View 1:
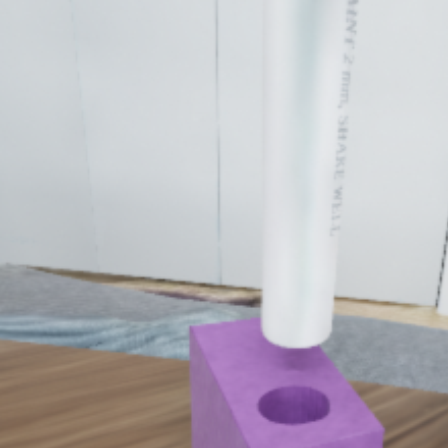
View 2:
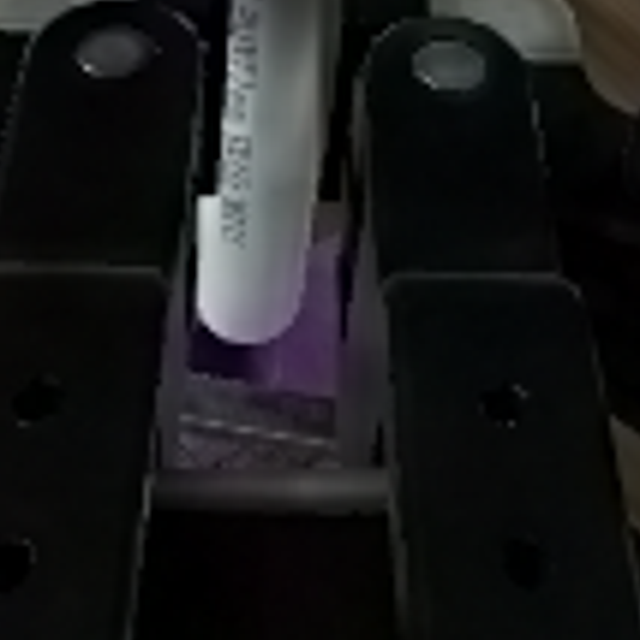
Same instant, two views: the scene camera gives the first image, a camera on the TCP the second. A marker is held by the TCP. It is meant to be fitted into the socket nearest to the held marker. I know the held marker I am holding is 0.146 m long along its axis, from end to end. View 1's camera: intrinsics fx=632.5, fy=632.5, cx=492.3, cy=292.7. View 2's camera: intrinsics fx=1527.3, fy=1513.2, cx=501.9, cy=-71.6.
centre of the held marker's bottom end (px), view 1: [297, 332]
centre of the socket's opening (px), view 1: [295, 404]
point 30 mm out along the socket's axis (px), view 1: [301, 276]
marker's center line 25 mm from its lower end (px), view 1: [301, 219]
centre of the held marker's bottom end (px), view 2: [249, 302]
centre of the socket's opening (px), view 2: [226, 367]
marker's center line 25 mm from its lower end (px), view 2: [257, 193]
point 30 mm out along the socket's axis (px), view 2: [246, 249]
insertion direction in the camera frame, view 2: [-0.21, 0.71, 0.67]
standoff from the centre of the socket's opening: 16.5 mm
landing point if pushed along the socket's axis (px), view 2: [237, 364]
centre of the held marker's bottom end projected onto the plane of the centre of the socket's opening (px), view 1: [293, 400]
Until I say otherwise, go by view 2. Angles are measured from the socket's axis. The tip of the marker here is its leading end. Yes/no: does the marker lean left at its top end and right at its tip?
yes
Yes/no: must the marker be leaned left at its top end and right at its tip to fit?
no
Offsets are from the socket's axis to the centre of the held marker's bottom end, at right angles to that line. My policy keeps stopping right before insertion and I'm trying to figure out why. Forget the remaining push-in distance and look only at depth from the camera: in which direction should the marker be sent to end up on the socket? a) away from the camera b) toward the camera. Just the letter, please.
b
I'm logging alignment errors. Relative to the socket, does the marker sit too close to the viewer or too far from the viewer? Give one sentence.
It sits too far from the viewer.
